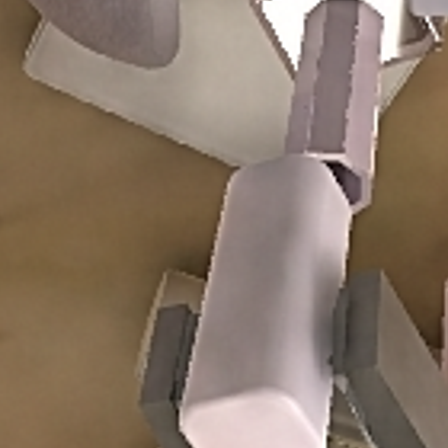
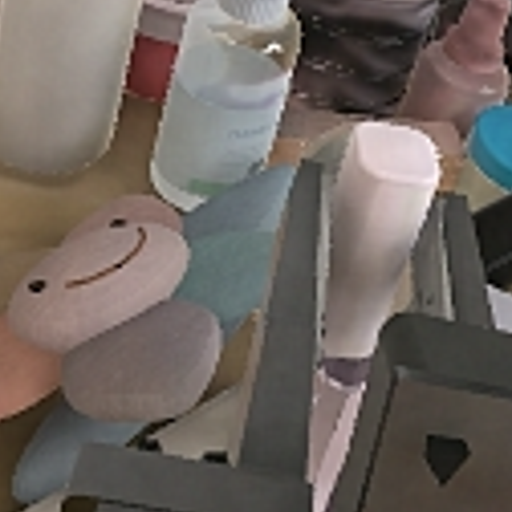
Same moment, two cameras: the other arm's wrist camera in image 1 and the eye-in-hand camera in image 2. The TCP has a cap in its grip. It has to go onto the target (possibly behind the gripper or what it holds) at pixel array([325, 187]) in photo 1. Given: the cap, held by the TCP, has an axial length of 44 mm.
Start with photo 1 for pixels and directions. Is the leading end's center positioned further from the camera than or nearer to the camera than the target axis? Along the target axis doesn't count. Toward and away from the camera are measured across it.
nearer

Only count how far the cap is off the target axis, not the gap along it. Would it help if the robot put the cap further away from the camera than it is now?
Yes

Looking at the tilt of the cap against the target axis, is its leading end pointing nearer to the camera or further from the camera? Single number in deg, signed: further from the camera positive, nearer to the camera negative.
1

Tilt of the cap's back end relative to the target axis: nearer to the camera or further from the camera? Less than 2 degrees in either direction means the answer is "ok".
ok
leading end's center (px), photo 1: (289, 198)
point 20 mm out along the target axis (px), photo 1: (313, 286)
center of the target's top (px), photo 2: (346, 361)
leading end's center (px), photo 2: (334, 324)
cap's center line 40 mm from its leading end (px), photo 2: (391, 163)
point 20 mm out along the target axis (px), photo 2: (374, 287)
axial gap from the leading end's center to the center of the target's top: 5.2 mm
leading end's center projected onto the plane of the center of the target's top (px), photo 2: (327, 342)
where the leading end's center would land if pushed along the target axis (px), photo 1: (293, 174)
